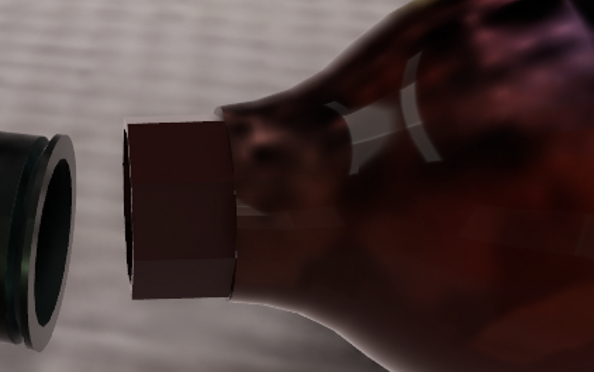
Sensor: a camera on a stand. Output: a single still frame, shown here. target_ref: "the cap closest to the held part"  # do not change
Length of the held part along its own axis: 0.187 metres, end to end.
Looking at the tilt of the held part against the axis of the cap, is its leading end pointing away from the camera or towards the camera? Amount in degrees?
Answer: towards, 9 degrees

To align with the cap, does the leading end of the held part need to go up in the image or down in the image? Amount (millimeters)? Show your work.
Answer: Leading end at (126,206), cap at (54,241)
Gap along the axis ≈ 10.1 mm
Pushed straight in, it lands at (50,197)
Its miss has a component of 43.8 px up in the image
Scale that way ≈ 7.5 px/mm
Offset = 43.8 / 7.5 = 5.8 mm
Answer: down, 5.8 mm

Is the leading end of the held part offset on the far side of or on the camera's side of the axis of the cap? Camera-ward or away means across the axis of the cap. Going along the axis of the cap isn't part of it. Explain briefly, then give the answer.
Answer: Leading end at (126,206), cap at (54,241)
Gap along the axis ≈ 10.1 mm
Pushed straight in, it lands at (50,197)
Its miss has a component of 9.2 px towards the camera
Scale that way ≈ 1.41 px/mm
Offset = 9.2 / 1.41 = 6.5 mm
Answer: camera's side

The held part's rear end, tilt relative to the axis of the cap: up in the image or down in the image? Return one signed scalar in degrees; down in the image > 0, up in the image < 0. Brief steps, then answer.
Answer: Leading end at (126,206)
50 mm back along its center line: (518,191)
If it were straight, that would be at (540,256)
The difference has a component of 64.4 px up in the image
At about 8.1 px/mm, that's 64.4 / 8.1 = 8.0 mm
Its rear end leans asin(8.0 / 50) = 9° that way, so its leading end points down in the image
Answer: -9

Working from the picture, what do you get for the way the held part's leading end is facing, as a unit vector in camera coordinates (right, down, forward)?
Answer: [-1.00, 0.04, 0.03]

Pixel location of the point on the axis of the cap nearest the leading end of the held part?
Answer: (127,251)
